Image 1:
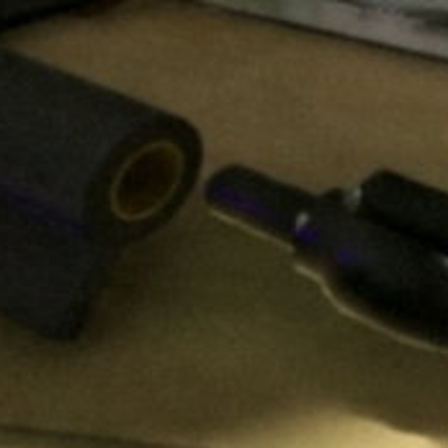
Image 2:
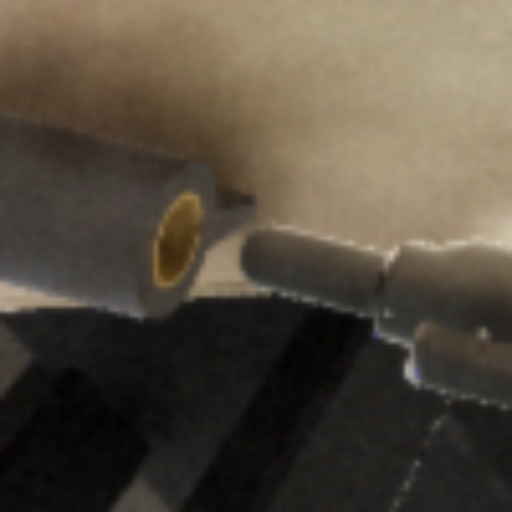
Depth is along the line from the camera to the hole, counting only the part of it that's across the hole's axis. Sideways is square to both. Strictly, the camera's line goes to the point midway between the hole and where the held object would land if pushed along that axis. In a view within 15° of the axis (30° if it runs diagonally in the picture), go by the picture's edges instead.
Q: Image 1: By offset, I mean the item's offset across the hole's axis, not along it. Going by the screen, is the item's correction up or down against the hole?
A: The correction is down on the screen.
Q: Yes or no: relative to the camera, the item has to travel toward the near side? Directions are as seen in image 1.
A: Yes
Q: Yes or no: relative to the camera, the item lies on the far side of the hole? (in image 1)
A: Yes
